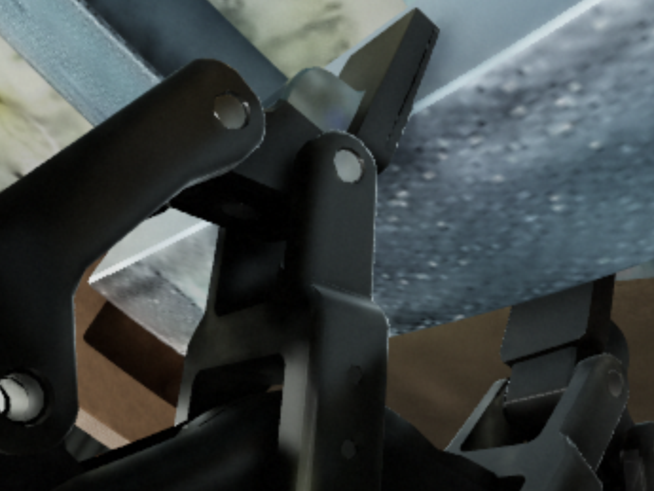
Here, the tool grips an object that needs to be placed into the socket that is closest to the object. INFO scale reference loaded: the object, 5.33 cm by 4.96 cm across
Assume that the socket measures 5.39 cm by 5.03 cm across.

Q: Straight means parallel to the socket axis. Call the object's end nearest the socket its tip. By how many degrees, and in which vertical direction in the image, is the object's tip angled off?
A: 5° down
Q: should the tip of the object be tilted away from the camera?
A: no
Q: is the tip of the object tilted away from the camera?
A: yes
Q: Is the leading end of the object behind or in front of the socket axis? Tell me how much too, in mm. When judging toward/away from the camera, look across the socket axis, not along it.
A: 5 mm in front
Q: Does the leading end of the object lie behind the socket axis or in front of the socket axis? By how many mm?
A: 5 mm in front
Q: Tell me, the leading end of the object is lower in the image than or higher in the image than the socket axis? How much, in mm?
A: 19 mm higher
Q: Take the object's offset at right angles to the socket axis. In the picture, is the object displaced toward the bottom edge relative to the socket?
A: No
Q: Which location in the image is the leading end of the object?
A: (182, 276)
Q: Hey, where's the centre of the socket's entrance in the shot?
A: (168, 328)
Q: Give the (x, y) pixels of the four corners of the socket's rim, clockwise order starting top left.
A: (150, 236), (246, 316), (189, 417), (80, 338)
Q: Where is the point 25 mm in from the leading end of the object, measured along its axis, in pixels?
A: (215, 262)
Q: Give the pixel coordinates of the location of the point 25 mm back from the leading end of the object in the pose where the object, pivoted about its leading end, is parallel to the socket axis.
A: (220, 269)
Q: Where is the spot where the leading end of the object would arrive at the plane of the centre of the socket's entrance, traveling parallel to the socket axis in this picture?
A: (149, 282)
